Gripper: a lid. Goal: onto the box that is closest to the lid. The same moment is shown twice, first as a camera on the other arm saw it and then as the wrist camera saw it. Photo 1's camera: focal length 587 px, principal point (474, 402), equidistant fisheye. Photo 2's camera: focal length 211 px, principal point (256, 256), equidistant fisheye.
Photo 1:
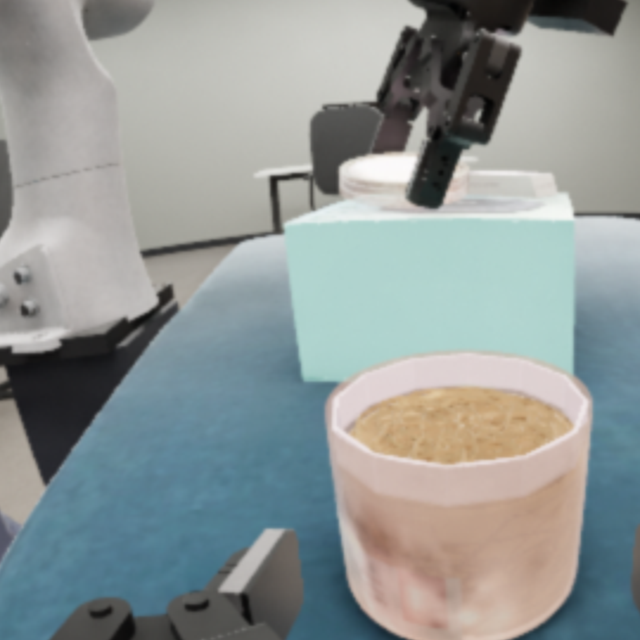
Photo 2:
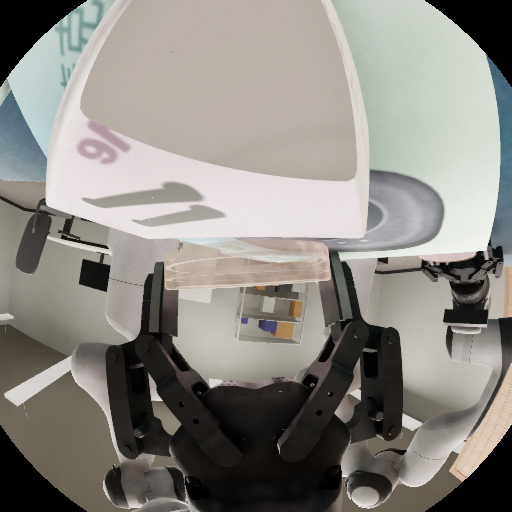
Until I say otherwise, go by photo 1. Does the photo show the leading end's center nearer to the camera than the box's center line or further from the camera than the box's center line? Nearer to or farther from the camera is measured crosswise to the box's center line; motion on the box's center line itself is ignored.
Nearer
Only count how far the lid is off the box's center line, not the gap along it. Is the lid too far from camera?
No
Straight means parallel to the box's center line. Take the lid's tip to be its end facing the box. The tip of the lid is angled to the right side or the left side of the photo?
It is angled to the left side.
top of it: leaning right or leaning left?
right
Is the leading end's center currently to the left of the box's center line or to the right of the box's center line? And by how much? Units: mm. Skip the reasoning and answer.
28.0 mm left
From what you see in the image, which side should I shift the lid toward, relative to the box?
The right
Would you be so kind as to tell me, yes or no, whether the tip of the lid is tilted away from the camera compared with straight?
Yes
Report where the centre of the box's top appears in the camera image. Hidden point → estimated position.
(447, 201)
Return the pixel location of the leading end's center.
(404, 188)
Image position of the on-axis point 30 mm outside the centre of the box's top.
(446, 156)
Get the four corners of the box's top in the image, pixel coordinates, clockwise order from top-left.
(282, 222), (367, 193), (568, 192), (575, 218)
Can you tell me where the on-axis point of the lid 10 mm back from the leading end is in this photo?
(404, 173)
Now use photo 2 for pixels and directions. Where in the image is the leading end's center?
(246, 257)
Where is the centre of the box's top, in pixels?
(250, 220)
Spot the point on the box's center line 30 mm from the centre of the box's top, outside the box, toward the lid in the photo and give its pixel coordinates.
(239, 297)
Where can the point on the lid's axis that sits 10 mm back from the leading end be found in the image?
(247, 276)
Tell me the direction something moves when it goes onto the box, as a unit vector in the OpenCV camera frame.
[0.14, -0.98, 0.16]
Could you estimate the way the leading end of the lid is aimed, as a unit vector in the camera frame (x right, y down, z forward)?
[-0.06, -0.99, 0.14]
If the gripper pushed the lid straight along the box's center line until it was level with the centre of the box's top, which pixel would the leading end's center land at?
(249, 238)
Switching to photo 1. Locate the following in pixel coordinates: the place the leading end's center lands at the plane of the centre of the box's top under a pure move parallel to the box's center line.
(404, 204)
